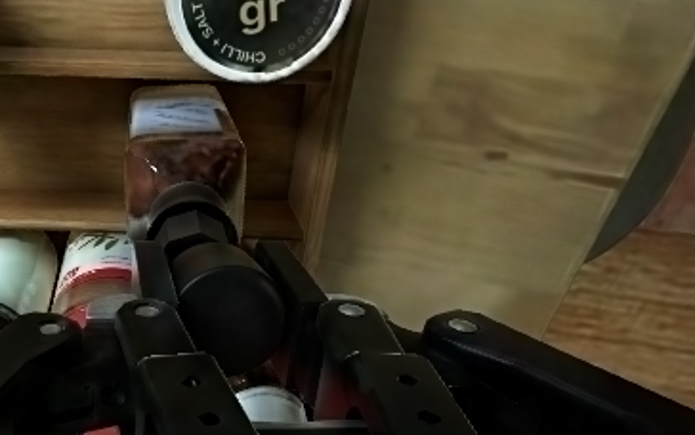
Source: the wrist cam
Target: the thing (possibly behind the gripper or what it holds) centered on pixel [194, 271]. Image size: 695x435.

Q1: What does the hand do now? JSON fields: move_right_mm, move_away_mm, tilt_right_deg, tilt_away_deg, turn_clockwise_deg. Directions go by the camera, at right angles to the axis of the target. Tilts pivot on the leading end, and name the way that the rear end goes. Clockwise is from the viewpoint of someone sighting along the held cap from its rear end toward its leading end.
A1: {"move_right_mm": -3.2, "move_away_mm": -2.1, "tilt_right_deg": -7, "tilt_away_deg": 7, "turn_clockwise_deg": 0}
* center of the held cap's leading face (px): (210, 292)
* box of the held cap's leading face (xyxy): [158, 242, 262, 340]
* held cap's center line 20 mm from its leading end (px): (228, 324)
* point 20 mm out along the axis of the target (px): (199, 309)
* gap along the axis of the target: 0.0091 m
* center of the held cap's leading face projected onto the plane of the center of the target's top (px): (207, 276)
